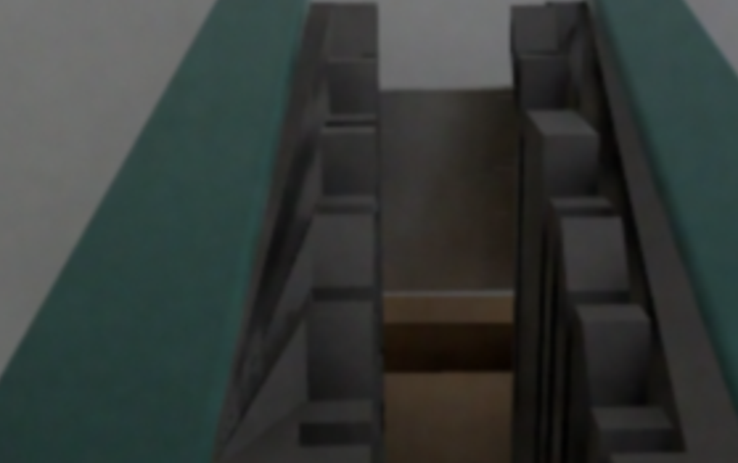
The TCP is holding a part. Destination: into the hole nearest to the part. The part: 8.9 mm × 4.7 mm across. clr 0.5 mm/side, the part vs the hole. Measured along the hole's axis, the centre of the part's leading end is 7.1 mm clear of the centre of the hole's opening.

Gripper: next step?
Tilt the part's rear end 9.1 degrees away from the camera, pivoting on its leading end. Move the part 2.3 mm away from the camera. Then slide it straight in.

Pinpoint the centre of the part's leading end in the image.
[439, 265]

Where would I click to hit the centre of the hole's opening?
[439, 347]

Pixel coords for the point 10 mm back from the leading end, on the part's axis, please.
[439, 121]

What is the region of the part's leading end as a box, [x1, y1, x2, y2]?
[361, 239, 518, 293]

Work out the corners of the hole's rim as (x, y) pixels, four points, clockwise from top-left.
[360, 323], [516, 322], [522, 372], [358, 373]

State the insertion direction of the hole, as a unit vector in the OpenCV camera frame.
[-0.01, 0.88, 0.48]

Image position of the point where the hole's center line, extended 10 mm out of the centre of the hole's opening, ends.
[441, 202]

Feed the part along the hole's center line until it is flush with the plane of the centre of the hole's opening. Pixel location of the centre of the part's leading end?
[437, 367]

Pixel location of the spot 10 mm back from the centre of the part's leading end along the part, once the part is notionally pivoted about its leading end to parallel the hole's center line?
[441, 106]
